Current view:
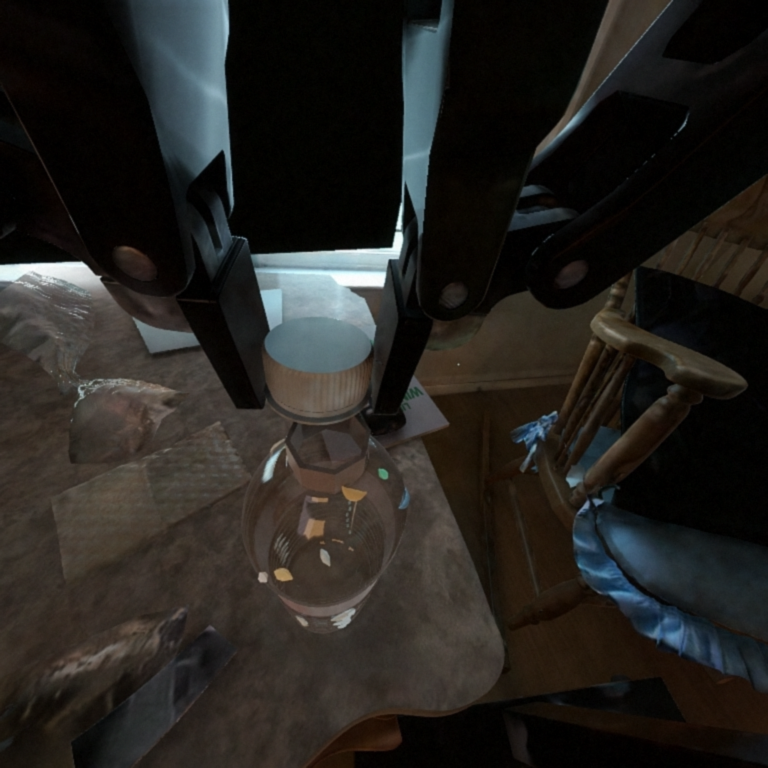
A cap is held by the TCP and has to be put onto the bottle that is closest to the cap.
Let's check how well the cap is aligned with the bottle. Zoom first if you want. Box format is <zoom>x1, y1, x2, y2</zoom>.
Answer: <zoom>160, 280, 410, 530</zoom>
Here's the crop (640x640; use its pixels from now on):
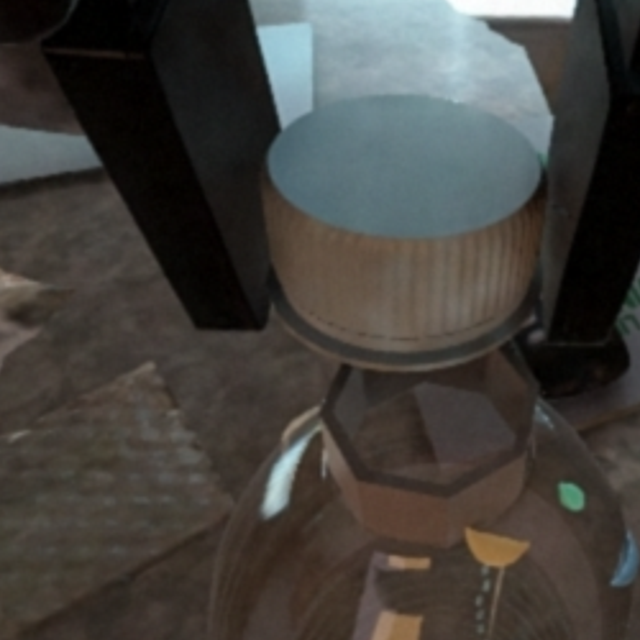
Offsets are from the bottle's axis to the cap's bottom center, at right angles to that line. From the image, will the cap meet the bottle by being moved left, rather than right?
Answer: No
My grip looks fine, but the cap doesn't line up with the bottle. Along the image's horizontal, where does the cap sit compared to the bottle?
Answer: To the left of it.
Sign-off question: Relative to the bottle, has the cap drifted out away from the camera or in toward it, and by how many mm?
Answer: Out away from the camera, 12 mm
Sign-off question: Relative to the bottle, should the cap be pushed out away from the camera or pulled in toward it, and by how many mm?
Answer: In toward the camera, 12 mm
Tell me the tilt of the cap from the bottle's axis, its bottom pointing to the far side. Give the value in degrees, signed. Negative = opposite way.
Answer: -4
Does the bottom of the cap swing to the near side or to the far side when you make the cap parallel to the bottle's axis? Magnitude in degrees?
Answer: Far side, 4°
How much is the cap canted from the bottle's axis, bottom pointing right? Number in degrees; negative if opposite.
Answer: -1
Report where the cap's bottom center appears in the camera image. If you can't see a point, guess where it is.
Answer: (410, 272)
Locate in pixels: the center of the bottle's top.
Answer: (433, 397)
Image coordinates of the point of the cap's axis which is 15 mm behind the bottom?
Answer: (410, 161)
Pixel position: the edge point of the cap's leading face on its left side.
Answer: (268, 272)
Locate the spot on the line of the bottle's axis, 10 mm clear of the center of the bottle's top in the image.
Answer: (434, 341)
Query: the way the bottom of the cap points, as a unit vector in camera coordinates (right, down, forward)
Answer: [-0.15, 0.76, 0.64]
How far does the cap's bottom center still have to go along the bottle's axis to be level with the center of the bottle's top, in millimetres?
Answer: 8 mm
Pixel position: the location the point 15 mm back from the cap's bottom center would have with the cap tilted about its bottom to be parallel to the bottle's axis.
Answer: (407, 167)
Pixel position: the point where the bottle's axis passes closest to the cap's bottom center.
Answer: (434, 352)
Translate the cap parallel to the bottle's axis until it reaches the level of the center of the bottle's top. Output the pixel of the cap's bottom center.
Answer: (412, 318)
